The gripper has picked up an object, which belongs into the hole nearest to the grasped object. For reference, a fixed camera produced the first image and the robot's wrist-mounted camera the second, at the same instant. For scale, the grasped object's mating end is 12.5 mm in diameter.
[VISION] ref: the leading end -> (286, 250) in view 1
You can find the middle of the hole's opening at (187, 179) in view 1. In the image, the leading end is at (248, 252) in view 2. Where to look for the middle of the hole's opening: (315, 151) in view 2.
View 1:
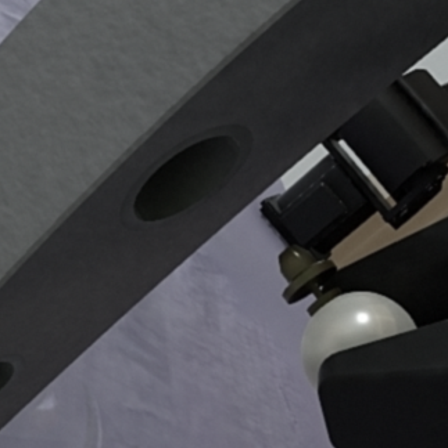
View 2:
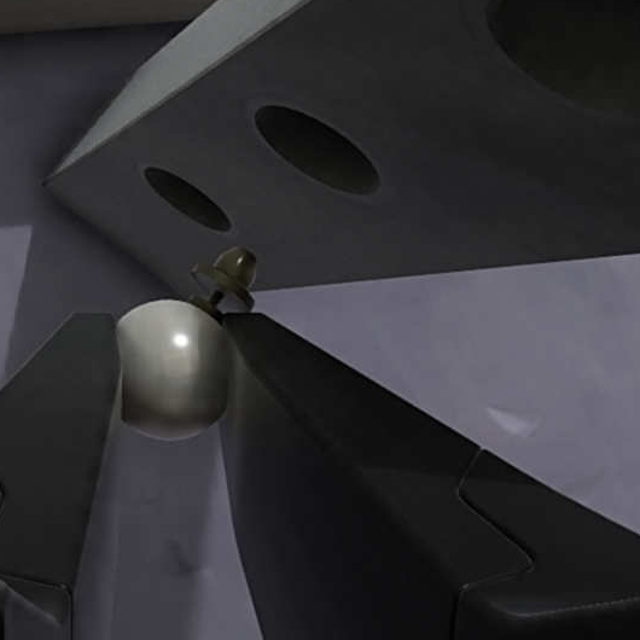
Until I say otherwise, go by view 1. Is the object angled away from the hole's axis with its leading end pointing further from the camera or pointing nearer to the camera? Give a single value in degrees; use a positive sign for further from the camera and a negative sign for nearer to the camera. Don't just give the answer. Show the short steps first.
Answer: Leading end at (286, 250)
10 mm back along its center line: (339, 322)
If it were straight, that would be at (340, 322)
The difference has a component of 0.1 px nearer to the camera
At about 1.22 px/mm, that's 0.1 / 1.22 = 0.1 mm
Its back end leans asin(0.1 / 10) = 1° that way, so its leading end points further from the camera
Answer: 1
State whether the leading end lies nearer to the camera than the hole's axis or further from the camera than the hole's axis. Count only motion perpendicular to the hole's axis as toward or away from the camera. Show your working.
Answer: View 1: leading end at (286, 250), hole at (187, 179)
View 2: leading end at (248, 252), hole at (315, 151)
Let g be the gap along the axis, d the offset away from view 1's camera, and s the offset to the right in view 1
s ≈ 4.1 mm
In view 1 it looks 12.6 mm out along the axis: 0.92 g + 0.4 d - 0.01 s = 12.6
In view 2 it looks 0.0 mm across the axis (right is positive): 0.88 d + 0.47 s = 0.0
Solving: g = 14.7 mm, d = -2.2 mm
Answer: Nearer
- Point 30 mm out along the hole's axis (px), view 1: (338, 384)
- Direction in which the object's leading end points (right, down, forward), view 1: [-0.56, -0.80, 0.19]
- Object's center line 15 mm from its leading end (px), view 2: (162, 377)
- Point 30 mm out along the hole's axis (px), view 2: (159, 386)
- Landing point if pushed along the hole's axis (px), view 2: (325, 136)
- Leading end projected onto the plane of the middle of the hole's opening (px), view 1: (211, 152)
